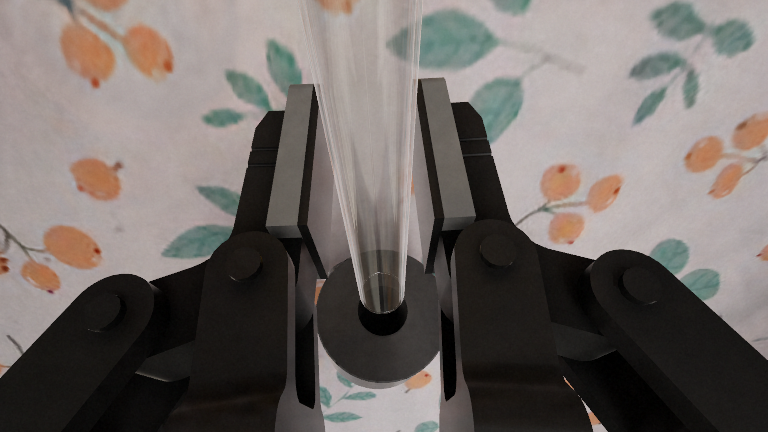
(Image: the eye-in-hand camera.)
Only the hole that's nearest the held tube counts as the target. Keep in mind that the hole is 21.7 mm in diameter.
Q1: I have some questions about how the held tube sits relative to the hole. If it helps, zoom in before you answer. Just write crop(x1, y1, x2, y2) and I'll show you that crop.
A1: crop(310, 200, 500, 390)
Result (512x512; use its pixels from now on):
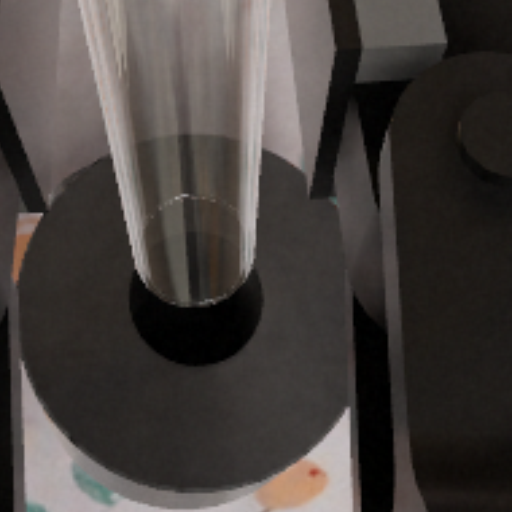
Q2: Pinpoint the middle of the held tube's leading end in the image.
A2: (194, 249)
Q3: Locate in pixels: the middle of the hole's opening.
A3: (196, 296)
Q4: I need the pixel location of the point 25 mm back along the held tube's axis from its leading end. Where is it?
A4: (189, 184)
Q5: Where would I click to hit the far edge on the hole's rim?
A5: (210, 233)
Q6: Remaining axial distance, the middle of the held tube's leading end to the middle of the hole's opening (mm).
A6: Can't tell exactly from nearly end-on: about 0 to 12 mm. A look from the side would settle it.
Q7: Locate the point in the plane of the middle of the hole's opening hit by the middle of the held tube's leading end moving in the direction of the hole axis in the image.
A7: (193, 252)
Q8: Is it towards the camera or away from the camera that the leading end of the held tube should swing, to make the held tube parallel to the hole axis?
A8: Away
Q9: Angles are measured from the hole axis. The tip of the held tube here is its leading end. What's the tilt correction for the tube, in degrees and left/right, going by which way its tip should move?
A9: 6° left
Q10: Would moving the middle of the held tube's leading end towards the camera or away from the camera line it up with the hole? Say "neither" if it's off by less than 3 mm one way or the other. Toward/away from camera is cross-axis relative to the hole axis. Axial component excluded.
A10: Towards
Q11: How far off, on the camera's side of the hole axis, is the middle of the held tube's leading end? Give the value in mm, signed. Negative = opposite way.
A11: -7
